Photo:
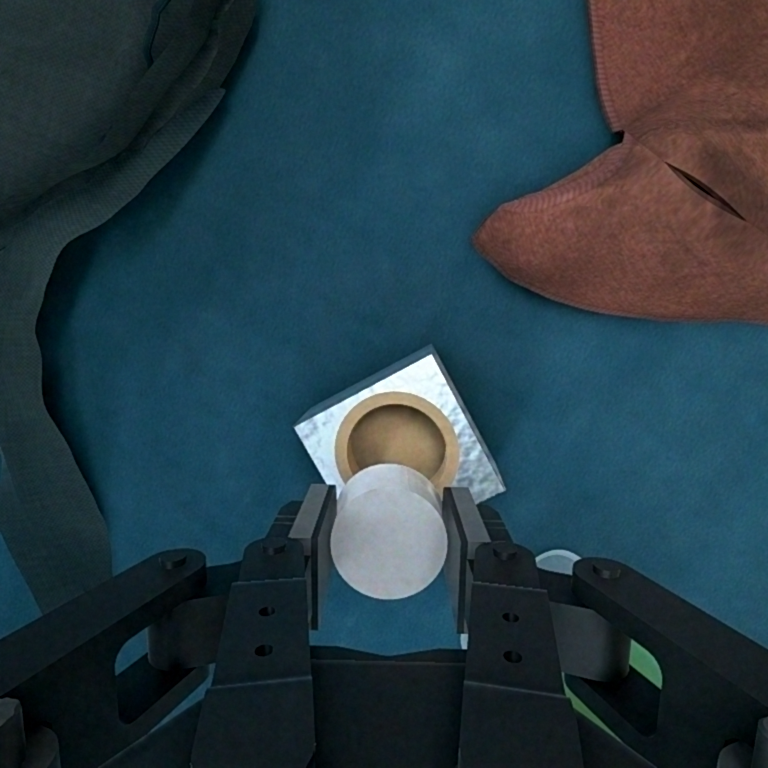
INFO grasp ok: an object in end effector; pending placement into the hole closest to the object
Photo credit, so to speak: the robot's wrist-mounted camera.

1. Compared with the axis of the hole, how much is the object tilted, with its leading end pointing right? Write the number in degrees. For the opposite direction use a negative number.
-2

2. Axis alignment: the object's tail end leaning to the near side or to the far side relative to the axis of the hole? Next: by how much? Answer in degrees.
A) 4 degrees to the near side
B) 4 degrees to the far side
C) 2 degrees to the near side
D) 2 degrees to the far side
A

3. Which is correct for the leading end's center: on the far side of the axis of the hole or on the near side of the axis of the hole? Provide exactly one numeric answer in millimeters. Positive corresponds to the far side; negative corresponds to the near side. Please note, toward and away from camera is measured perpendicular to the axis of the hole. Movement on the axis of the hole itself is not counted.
12

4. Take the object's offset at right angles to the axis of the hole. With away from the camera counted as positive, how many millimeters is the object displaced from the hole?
12 mm
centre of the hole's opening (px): (396, 453)
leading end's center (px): (389, 518)
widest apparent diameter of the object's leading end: 112 px
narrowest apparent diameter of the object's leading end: 108 px
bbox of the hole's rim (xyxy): [346, 404, 446, 501]
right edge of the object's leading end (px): (445, 528)
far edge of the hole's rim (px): (388, 501)
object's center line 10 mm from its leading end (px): (389, 531)
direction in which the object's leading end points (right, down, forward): [0.02, -0.11, 0.99]
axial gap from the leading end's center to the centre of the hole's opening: 24 mm
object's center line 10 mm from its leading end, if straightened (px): (387, 533)
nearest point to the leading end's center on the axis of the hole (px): (391, 478)
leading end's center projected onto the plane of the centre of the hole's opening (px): (394, 489)
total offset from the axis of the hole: 12 mm
